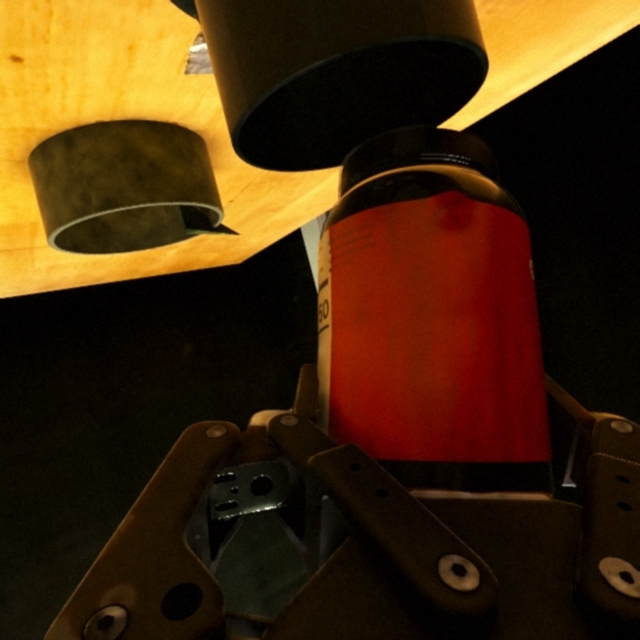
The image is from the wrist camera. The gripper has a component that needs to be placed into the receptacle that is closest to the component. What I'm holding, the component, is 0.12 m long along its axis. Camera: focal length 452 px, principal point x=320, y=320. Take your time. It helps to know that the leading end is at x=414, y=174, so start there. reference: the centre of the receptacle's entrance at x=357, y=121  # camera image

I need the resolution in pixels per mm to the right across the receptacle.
3.3
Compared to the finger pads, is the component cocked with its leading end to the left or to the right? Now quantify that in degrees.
0°
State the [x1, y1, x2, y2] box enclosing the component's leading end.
[338, 123, 495, 211]
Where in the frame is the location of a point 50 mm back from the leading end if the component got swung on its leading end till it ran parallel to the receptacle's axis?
x=447, y=305
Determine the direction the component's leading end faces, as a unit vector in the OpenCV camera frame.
[0.02, -0.97, 0.25]
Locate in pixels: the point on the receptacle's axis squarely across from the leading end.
x=368, y=164
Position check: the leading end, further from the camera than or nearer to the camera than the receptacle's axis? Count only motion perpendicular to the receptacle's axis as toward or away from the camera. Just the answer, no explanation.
further
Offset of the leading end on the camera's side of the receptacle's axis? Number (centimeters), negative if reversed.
-2.9
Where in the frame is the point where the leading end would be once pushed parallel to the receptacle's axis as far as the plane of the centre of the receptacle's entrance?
x=405, y=137
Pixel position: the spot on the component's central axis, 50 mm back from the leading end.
x=419, y=304
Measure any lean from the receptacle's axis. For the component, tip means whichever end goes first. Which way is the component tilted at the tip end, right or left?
Right
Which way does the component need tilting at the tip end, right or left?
Left
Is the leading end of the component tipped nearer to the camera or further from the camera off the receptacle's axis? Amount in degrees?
further, 18°
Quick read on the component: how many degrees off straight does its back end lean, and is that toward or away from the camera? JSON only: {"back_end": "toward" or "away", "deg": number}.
{"back_end": "toward", "deg": 18}
